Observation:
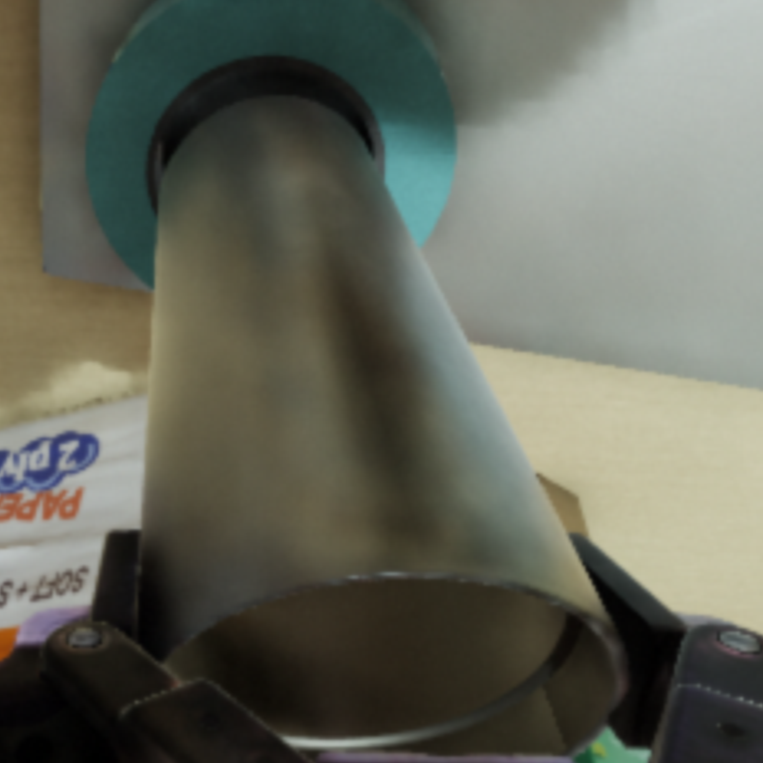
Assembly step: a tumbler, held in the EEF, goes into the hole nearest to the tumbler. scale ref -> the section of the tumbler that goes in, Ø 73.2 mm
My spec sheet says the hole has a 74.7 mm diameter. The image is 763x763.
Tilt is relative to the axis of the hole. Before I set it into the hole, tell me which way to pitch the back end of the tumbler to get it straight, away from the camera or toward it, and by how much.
Away from the camera by 3°

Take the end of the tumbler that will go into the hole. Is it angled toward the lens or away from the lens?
Away from the lens

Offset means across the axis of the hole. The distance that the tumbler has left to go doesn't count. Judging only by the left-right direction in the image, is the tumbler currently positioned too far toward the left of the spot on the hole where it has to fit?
No

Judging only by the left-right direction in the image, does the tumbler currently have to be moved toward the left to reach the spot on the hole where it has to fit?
Yes

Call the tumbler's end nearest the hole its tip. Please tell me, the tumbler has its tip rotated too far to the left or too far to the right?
Too far to the left.

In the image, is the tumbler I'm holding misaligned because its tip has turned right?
No

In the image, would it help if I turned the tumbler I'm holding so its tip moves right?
Yes

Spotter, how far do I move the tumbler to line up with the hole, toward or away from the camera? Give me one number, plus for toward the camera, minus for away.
+4.0 mm

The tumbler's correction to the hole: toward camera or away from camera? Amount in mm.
Toward camera, 4.0 mm.
